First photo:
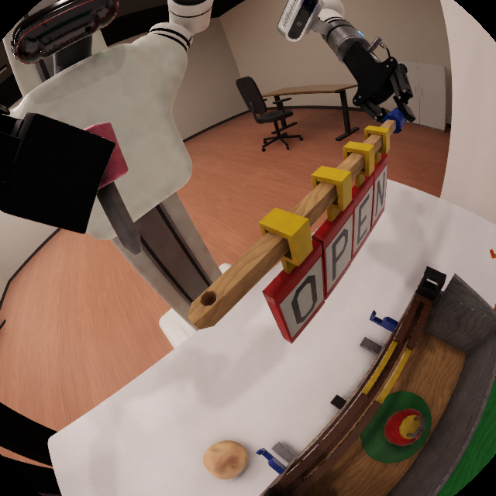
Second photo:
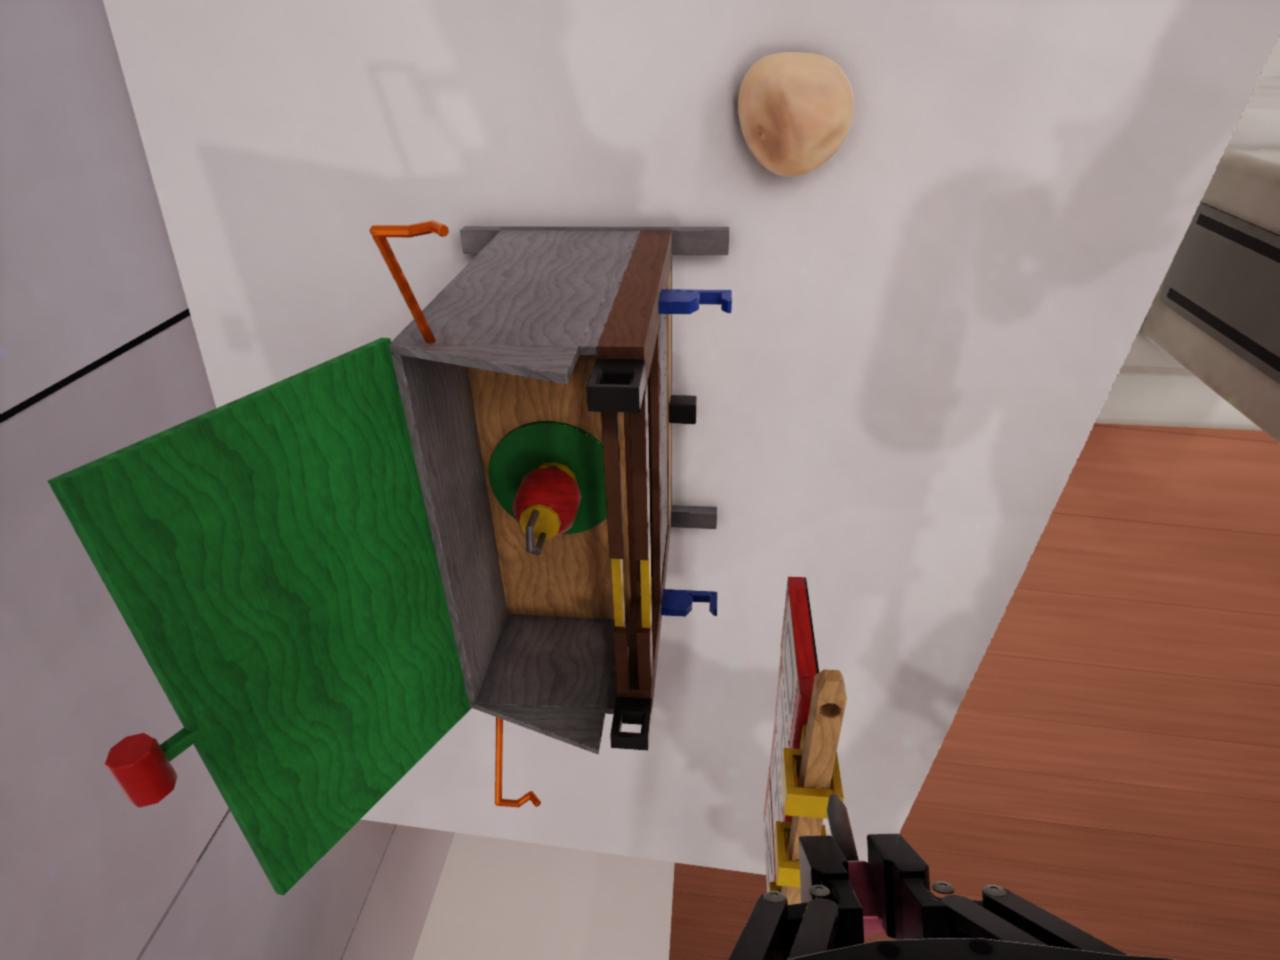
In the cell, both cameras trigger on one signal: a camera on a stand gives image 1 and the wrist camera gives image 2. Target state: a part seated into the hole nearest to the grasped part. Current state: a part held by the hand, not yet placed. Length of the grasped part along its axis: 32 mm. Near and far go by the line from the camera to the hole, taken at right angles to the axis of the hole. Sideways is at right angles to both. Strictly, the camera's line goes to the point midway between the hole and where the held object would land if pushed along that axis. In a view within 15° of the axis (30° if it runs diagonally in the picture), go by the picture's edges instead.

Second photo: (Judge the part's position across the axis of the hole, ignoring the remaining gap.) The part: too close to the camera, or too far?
Too close
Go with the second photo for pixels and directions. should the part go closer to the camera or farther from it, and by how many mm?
farther from the camera, 9.1 mm
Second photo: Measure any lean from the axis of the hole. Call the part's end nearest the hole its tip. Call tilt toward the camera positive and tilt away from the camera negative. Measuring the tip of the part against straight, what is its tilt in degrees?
+9°
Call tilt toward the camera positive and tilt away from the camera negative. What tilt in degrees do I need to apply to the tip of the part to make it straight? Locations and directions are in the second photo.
-9°
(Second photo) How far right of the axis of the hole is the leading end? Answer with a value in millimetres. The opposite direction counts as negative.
-2.5
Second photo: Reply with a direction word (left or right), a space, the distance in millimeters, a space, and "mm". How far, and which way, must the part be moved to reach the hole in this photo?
right 2.5 mm
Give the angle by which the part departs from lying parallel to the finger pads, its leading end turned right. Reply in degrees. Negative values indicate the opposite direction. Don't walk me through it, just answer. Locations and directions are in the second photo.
0
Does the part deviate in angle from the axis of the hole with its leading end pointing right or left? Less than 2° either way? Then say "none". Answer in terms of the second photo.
Left
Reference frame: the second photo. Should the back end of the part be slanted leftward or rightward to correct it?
It should be slanted leftward.
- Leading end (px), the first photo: [138, 252]
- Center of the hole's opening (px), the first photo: [208, 298]
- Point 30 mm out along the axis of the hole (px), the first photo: [167, 241]
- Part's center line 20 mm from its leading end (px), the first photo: [101, 181]
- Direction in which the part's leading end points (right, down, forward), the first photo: [0.26, 0.81, 0.53]
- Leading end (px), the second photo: [833, 795]
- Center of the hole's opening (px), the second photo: [830, 710]
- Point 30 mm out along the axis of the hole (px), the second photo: [842, 797]
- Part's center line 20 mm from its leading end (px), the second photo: [850, 874]
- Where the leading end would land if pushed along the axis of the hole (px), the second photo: [819, 691]
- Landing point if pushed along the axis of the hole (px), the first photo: [198, 320]
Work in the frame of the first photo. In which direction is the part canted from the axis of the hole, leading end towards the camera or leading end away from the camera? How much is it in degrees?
Towards, 7°
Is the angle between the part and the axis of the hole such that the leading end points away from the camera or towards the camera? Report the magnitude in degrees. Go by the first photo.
Towards, 7°
